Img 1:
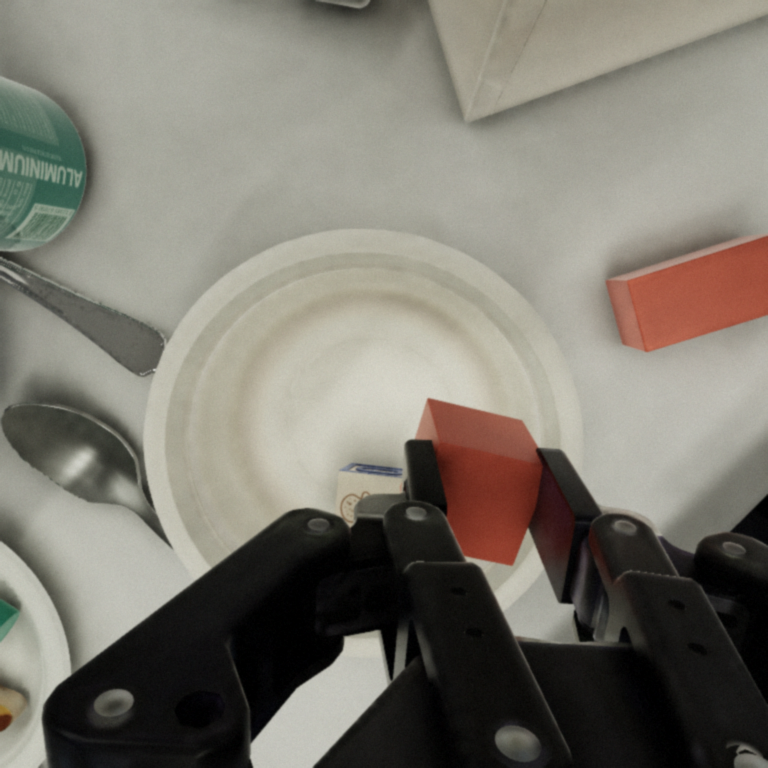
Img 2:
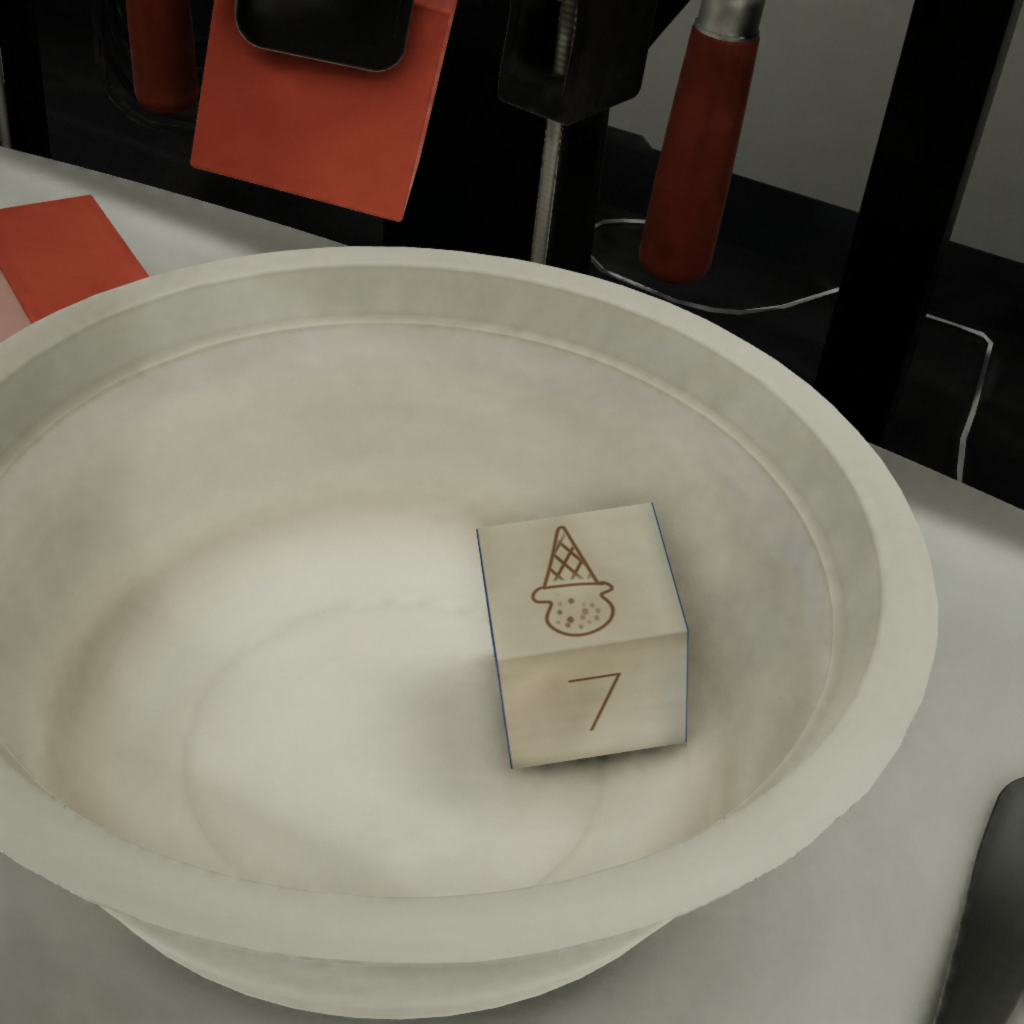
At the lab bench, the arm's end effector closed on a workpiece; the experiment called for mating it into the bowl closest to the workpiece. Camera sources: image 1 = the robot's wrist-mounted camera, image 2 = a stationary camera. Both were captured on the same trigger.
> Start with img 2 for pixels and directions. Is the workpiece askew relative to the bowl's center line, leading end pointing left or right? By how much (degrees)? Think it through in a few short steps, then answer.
Leading end at (311, 164)
10 mm back along its center line: (325, 98)
If it were straight, that would be at (311, 99)
The difference has a component of 13.4 px right
At about 7.09 px/mm, that's 13.4 / 7.09 = 1.9 mm
Its rear end leans asin(1.9 / 10) = 11° that way, so its leading end points left
Answer: Left, 11 degrees
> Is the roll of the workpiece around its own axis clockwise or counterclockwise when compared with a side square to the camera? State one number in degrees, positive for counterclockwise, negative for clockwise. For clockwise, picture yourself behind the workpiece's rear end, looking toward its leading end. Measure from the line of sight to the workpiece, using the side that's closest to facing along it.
-5
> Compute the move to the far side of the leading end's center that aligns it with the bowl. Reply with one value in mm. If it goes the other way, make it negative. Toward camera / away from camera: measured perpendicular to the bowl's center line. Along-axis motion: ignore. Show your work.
Img 2: leading end at (311, 164), bowl at (408, 497)
Img 1: leading end at (460, 454), bowl at (360, 454)
Let g be the gap along the axis, d the offset away from img 2's camera, and s the offset to the right in img 2
s ≈ -15.0 mm
In img 2 it looks 48.1 mm out along the axis: 0.78 g + 0.62 d + 0.03 s = 48.1
In img 1 it looks 27.9 mm across the axis (right is positive): 0.99 d + 0.13 s = 27.9
Solving: g = 38.3 mm, d = 30.2 mm
Answer: -30.2
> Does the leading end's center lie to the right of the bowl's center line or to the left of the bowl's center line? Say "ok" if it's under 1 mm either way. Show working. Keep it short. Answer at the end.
Leading end at (311, 164), bowl at (408, 497)
Gap along the axis ≈ 38.1 mm
Pushed straight in, it lands at (313, 381)
Its miss has a component of 96.4 px left
Scale that way ≈ 6.45 px/mm
Offset = 96.4 / 6.45 = 14.9 mm
Answer: Left
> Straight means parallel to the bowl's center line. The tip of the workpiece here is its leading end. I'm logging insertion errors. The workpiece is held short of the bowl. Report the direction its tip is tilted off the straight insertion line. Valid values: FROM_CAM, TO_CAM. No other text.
TO_CAM
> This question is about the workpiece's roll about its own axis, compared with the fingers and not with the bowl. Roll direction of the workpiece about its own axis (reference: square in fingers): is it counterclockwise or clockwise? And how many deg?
Clockwise, 11 degrees
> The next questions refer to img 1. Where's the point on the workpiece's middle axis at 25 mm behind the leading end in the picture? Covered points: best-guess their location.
(475, 498)
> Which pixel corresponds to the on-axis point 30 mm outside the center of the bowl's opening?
(353, 480)
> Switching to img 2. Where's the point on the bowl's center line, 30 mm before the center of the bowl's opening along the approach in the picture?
(416, 323)
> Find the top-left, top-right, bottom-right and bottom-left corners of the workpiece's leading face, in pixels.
(230, 110), (419, 162), (402, 224), (188, 167)
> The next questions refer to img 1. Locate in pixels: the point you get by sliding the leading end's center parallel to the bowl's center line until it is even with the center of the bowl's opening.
(452, 425)
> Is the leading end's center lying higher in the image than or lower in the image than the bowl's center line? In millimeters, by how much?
Higher, 10.7 mm
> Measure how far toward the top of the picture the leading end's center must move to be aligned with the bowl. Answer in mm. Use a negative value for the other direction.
-10.7
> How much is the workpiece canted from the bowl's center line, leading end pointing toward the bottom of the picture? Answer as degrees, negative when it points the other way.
-12
